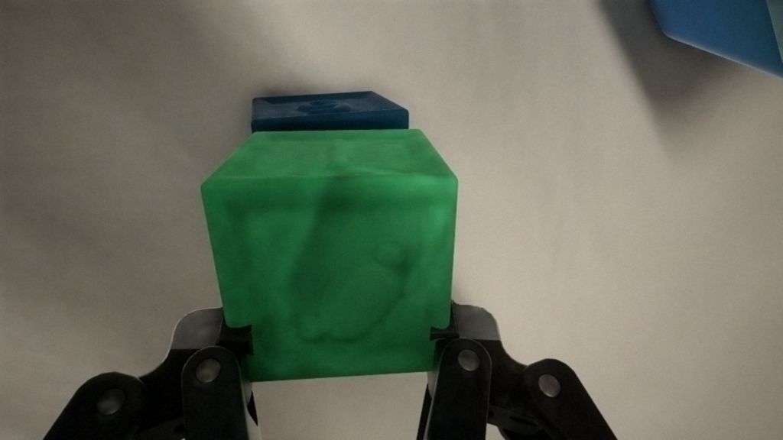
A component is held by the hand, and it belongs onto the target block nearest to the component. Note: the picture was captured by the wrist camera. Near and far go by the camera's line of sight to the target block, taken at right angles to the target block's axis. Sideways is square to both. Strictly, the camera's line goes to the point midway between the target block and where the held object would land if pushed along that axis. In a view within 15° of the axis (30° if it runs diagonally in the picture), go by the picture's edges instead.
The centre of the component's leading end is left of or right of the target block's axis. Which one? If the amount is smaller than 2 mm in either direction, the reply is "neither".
neither
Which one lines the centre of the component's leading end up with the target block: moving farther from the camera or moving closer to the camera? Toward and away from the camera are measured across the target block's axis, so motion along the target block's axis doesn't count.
Closer
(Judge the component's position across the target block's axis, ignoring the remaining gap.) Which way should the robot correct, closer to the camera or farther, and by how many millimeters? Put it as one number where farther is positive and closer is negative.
-2.0 mm
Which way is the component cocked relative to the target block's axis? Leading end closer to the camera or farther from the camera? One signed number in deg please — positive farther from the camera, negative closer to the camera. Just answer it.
5.4
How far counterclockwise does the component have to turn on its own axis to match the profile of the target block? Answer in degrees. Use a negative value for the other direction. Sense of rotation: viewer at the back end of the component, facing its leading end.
0.8
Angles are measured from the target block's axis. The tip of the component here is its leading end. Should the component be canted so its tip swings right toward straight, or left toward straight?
Left
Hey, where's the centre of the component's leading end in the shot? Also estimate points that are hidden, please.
(342, 206)
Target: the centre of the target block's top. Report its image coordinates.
(338, 189)
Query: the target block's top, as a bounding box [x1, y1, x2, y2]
[249, 109, 410, 265]
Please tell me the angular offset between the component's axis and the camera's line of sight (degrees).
21.7
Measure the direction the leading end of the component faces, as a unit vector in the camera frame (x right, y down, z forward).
[-0.08, -0.40, 0.91]
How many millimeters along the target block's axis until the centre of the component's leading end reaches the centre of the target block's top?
11.0 mm
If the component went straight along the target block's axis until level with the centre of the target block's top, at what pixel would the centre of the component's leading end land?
(337, 195)
